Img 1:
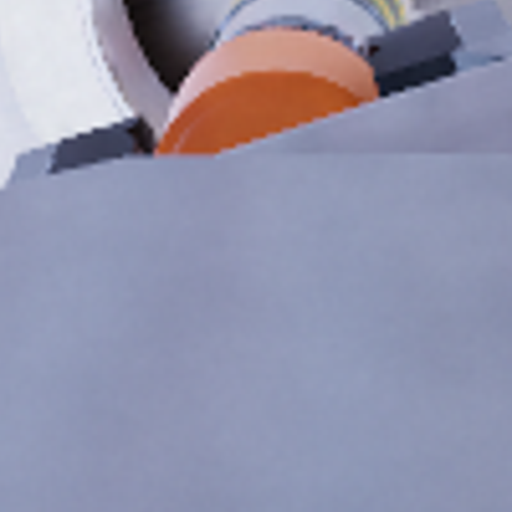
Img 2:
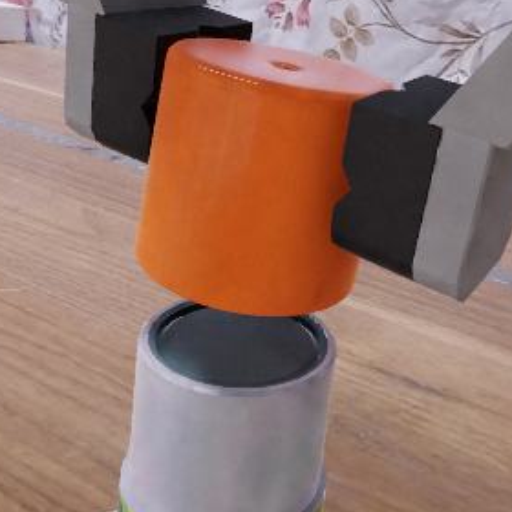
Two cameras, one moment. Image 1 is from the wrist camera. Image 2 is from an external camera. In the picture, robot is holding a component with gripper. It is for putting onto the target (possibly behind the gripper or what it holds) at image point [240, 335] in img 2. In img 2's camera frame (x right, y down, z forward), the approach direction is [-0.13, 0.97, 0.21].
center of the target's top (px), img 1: (291, 115)
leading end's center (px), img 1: (282, 141)
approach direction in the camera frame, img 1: [0.10, -0.34, 0.93]
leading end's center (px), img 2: (247, 258)
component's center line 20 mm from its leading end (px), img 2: (279, 100)
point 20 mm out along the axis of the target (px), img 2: (256, 182)
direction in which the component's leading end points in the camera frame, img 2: [-0.22, 0.95, 0.22]
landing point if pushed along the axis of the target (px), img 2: (239, 336)
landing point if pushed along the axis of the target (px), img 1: (291, 116)
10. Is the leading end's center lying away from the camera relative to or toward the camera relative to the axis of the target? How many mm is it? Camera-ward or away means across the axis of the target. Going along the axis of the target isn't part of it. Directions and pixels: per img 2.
toward, 0.1 mm
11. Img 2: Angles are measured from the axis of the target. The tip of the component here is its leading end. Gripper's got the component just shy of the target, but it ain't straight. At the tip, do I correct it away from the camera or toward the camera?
Toward
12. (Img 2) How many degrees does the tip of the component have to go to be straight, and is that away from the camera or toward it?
2°, toward the camera
